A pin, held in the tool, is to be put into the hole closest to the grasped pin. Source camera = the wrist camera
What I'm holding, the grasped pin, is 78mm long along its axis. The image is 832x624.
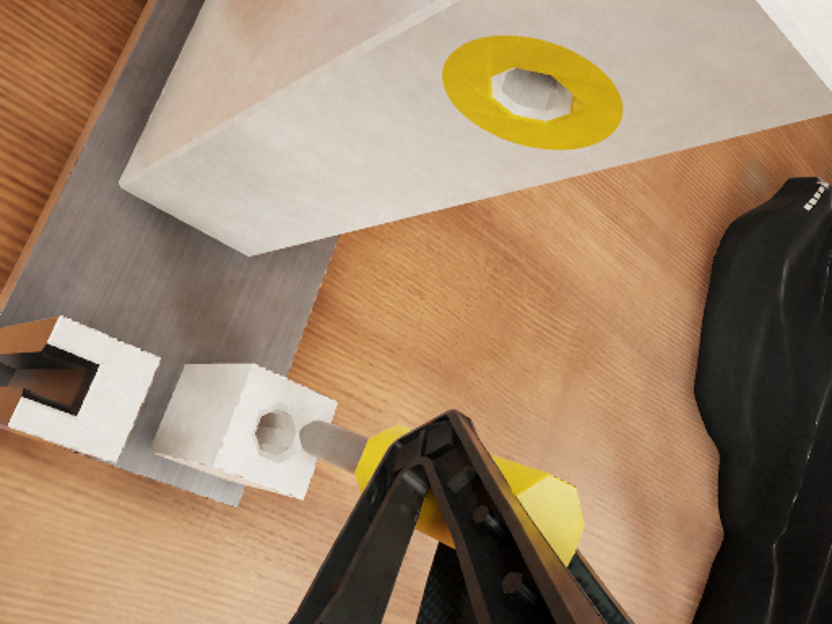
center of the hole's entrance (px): [279, 432]
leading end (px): [306, 433]
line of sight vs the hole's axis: 28°
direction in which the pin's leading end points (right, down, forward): [-0.57, -0.06, 0.82]
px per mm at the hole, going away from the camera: 4.0
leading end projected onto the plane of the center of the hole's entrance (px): [302, 433]
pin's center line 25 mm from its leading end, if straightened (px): [367, 441]
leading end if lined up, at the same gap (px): [282, 433]
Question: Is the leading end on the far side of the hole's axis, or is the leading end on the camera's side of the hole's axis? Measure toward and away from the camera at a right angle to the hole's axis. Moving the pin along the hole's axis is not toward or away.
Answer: far side
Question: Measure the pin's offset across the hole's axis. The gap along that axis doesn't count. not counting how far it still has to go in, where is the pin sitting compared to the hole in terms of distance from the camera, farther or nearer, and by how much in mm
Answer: farther, 6 mm
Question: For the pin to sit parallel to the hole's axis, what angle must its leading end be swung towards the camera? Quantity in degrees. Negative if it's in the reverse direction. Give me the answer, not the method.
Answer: 1
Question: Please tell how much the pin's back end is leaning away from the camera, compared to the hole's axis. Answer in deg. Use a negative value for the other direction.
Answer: -1
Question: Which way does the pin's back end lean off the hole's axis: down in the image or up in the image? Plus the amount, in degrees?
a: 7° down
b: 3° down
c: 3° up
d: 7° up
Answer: a
